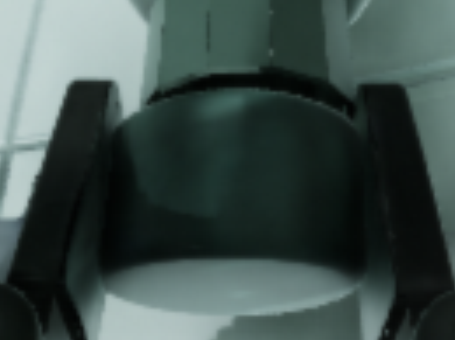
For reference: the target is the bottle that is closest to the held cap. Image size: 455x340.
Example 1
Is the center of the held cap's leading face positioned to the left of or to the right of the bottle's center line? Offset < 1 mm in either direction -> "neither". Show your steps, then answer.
Leading end at (237, 142), bottle at (248, 124)
Gap along the axis ≈ 1.9 mm
Pushed straight on, it lands at (237, 131)
Its miss has a component of 10.6 px to the left
Scale that way ≈ 6.55 px/mm
Offset = 10.6 / 6.55 = 1.6 mm
Answer: Left
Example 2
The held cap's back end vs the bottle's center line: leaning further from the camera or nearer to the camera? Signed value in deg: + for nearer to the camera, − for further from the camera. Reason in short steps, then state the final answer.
If it were straight, the held cap would be seen about 64° from end-on
It's seen about 63° from end-on
Its back end leans 64 - 63 = 1° nearer to the camera, so its leading end points further from the camera
Answer: 1
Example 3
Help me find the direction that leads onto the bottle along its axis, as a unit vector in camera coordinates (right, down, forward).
[0.05, -0.79, 0.61]
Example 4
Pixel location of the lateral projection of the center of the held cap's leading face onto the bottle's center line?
(248, 136)
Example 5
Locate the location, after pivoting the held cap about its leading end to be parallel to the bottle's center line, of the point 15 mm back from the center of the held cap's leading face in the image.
(235, 235)
